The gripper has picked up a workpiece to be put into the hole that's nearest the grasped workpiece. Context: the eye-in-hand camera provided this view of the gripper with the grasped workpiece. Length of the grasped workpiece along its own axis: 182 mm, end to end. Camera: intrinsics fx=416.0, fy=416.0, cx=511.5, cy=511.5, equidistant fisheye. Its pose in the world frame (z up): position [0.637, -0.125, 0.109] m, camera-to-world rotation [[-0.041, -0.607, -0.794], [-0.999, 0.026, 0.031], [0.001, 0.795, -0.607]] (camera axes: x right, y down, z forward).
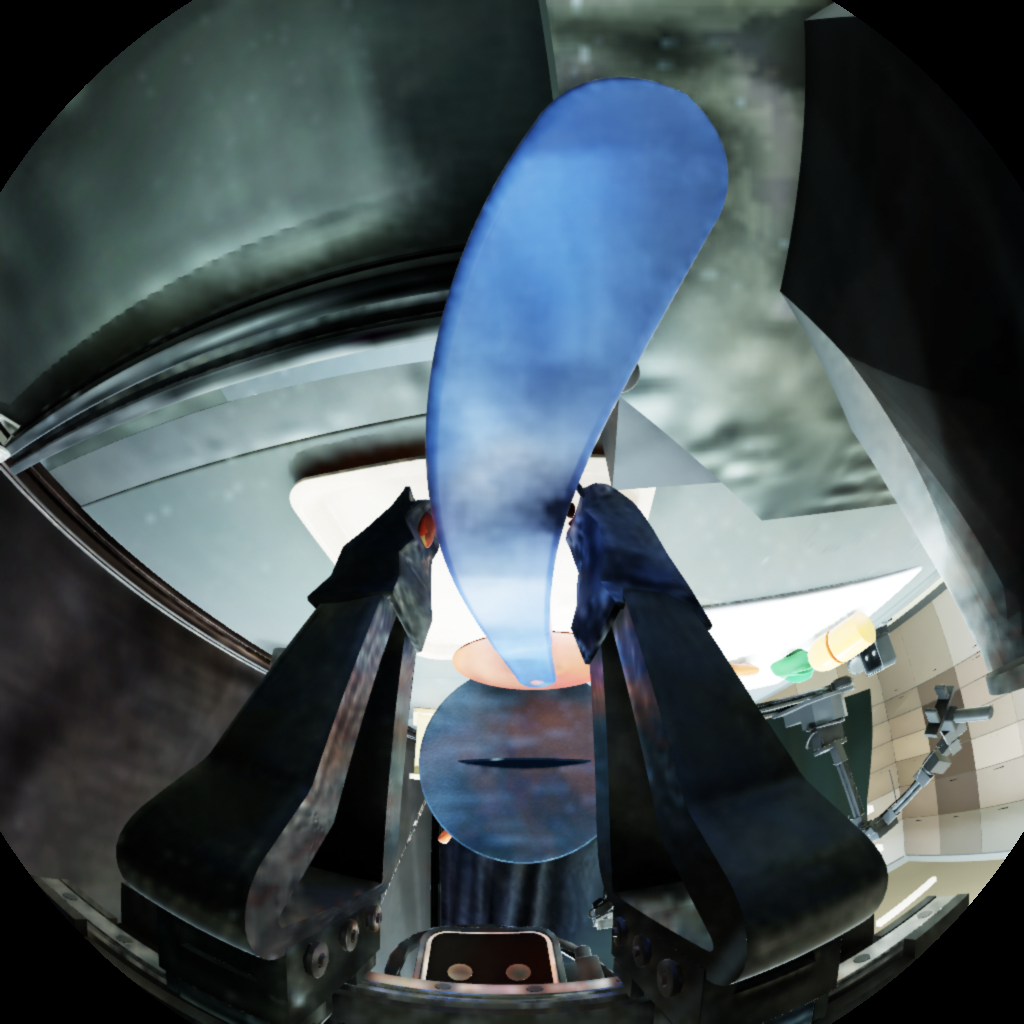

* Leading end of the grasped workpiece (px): (535, 689)
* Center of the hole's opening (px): (524, 763)
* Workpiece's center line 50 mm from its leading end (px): (538, 642)
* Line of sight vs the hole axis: 3 degrees
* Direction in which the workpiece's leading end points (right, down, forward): [0.03, 0.67, 0.75]
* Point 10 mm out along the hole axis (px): (523, 761)
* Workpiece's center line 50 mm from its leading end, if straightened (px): (536, 653)
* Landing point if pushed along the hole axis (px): (535, 690)
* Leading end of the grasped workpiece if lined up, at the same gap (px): (524, 762)

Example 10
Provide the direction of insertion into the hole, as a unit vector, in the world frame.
[-1.00, 0.00, 0.00]

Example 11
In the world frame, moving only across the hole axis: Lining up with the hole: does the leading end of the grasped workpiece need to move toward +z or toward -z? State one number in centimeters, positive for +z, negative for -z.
3.14

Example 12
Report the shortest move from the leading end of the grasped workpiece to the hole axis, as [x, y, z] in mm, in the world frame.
[0.0, 4.9, 31.4]

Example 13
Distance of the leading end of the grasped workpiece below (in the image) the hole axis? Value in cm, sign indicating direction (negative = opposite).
-3.14

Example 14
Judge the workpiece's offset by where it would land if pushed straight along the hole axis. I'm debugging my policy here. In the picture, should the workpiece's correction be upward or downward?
Downward

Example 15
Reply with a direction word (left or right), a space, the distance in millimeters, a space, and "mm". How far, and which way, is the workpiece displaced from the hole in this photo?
right 4.8 mm

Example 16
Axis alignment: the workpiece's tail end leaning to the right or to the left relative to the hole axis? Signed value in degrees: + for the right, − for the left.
1

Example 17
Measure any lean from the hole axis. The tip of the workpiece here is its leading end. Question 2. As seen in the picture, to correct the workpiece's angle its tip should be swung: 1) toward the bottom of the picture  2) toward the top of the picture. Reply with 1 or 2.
2

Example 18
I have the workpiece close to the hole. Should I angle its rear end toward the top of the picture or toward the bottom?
Bottom

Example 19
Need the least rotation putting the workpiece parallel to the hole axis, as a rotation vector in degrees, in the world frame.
[0, -4, 1]
